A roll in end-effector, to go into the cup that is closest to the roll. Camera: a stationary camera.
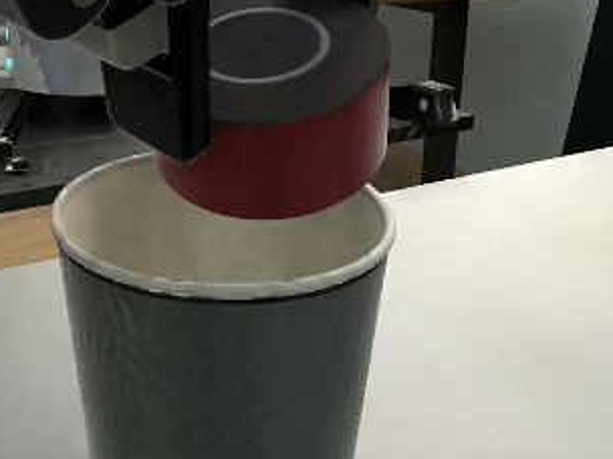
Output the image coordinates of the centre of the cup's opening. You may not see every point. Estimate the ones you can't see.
(220, 203)

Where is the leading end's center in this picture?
(267, 135)

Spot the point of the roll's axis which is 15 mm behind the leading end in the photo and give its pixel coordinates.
(263, 83)

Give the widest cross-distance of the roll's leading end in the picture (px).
233

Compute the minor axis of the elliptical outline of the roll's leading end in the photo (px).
151

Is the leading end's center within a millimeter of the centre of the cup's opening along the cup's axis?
no

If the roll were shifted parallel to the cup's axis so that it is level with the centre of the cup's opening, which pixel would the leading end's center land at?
(265, 232)

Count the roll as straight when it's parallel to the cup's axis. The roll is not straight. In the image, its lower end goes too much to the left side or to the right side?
right

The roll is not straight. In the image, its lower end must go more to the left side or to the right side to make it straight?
left

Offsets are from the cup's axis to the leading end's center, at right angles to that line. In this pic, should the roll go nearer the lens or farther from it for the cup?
Farther

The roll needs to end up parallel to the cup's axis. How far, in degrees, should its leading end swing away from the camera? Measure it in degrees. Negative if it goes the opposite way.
-22

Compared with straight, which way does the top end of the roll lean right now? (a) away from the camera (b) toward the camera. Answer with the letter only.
b

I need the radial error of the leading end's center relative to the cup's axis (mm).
19.4
